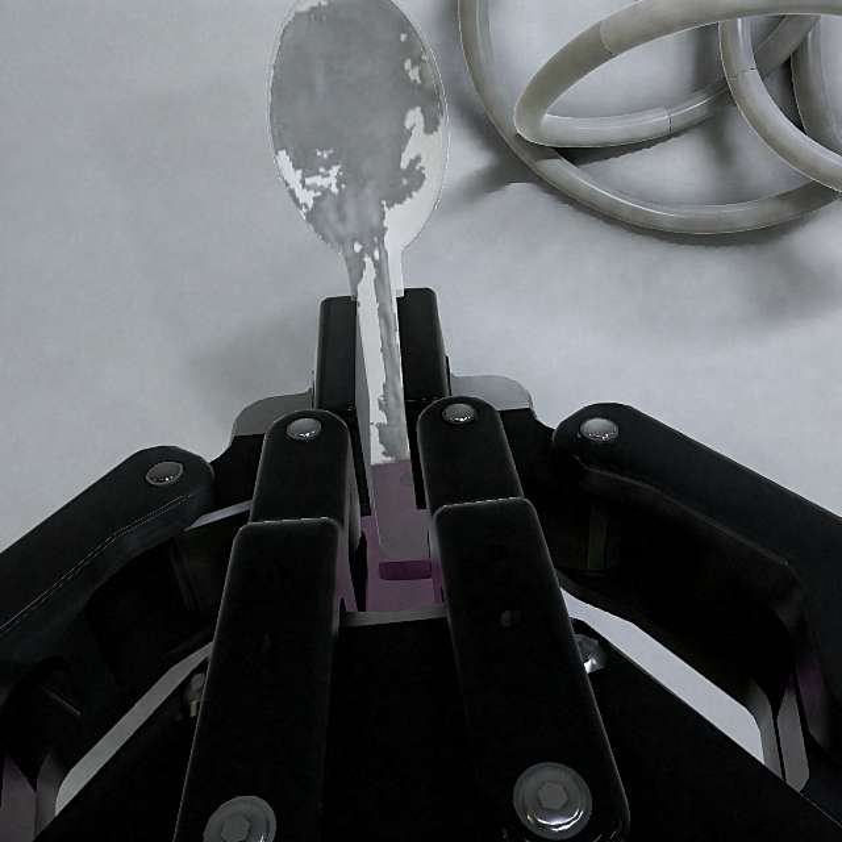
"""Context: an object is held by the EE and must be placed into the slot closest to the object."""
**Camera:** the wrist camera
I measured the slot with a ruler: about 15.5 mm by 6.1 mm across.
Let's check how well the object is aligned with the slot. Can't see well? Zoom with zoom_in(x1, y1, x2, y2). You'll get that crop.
zoom_in(300, 430, 560, 690)
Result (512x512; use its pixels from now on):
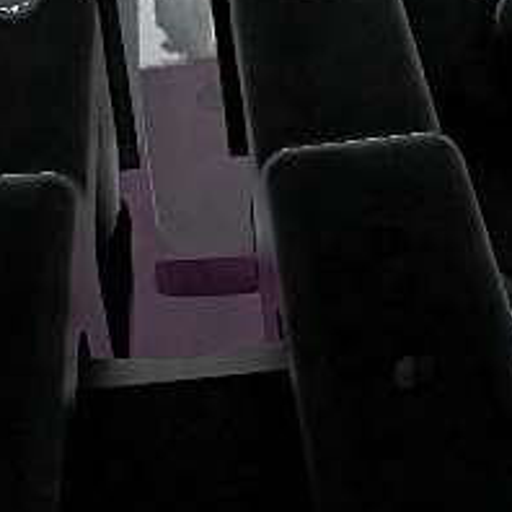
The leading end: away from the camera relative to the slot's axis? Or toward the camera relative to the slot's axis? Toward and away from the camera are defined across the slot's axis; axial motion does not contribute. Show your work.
Leading end at [214, 250], slot at [217, 276]
Gap along the axis ≈ 6.8 mm
Pushed straight in, it lands at [218, 290]
Its miss has a component of 13.7 px toward the camera
Scale that way ≈ 6.32 px/mm
Offset = 13.7 / 6.32 = 2.2 mm
Answer: toward
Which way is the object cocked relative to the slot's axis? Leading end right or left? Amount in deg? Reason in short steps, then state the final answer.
Leading end at [214, 250]
30 mm back along its center line: [192, 55]
If it were straight, that would be at [191, 52]
The difference has a component of 0.3 px right
At about 9.51 px/mm, that's 0.3 / 9.51 = 0.0 mm
Its rear end leans asin(0.0 / 30) = 0° that way
Answer: 0°
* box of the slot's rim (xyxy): [153, 254, 282, 297]
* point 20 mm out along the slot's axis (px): [204, 154]
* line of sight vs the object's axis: 42°
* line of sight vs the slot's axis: 43°
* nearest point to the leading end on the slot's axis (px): [213, 236]
